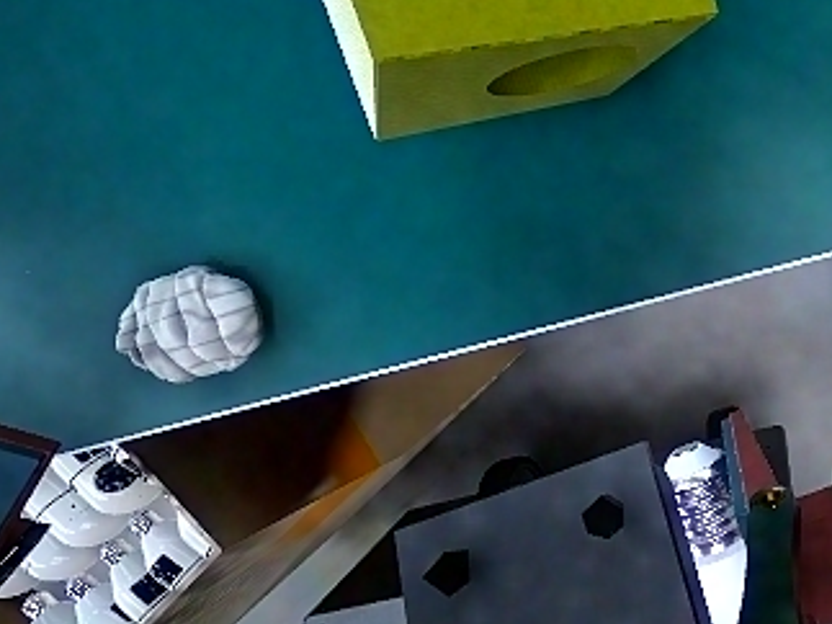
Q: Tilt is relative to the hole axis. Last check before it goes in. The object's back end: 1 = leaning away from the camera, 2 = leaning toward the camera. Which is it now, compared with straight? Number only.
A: 2
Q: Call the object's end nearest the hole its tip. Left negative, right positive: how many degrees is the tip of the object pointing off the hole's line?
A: -2°
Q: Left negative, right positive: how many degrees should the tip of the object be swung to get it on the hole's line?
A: 2°
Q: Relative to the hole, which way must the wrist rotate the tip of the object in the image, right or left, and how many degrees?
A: Right, 2 degrees
